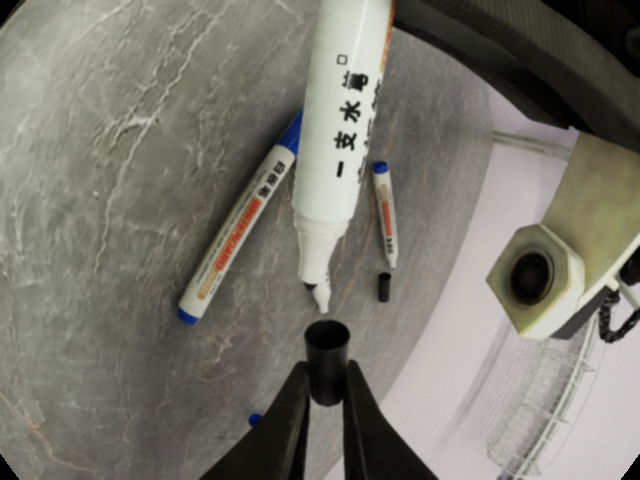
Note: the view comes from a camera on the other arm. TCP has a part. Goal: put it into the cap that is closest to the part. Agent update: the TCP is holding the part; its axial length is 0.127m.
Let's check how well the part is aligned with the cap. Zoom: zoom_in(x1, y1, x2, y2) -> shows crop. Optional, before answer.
zoom_in(200, 160, 450, 410)
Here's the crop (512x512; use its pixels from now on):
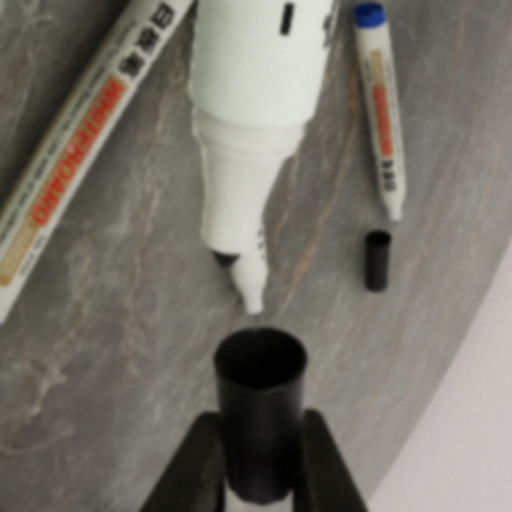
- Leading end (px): x=223, y=266
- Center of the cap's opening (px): x=260, y=357
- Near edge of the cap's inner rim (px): x=262, y=387
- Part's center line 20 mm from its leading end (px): x=246, y=129
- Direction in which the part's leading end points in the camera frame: [-0.15, 0.85, 0.50]
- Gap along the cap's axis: 17.4 mm
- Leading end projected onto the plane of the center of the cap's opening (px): x=229, y=360
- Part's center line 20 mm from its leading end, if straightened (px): x=215, y=120

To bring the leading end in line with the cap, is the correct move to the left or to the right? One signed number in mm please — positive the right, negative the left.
4.6

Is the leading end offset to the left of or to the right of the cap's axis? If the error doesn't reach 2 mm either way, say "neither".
Left

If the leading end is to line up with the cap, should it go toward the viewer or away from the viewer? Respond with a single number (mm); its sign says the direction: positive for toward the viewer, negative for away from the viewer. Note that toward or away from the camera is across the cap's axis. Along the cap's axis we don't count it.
-0.6

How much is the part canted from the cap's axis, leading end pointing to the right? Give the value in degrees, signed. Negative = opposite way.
-10

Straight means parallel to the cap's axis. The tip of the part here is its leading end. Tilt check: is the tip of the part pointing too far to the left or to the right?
left

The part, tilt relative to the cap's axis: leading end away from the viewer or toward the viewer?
Away

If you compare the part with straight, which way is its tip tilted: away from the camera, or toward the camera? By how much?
Away from the camera, 7 degrees
